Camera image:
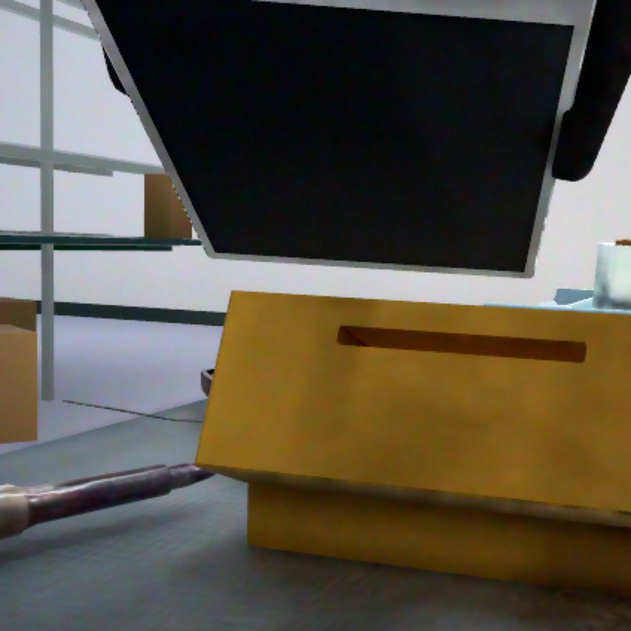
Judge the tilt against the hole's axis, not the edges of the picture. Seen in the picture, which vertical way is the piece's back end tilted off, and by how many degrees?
Up, 4°
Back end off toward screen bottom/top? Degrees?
Toward screen top, 4°
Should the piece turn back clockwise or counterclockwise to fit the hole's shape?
clockwise
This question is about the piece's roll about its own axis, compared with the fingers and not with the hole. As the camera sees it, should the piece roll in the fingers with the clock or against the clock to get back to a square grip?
with the clock
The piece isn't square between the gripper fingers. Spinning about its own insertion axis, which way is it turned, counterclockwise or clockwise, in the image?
counterclockwise
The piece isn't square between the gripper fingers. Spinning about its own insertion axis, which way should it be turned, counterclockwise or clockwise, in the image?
clockwise
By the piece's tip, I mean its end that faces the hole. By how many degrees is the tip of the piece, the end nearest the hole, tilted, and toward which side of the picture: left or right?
17° to the left
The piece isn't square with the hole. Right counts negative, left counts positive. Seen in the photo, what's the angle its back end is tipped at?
-17°
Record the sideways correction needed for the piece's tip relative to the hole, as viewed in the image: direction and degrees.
Right, 17°
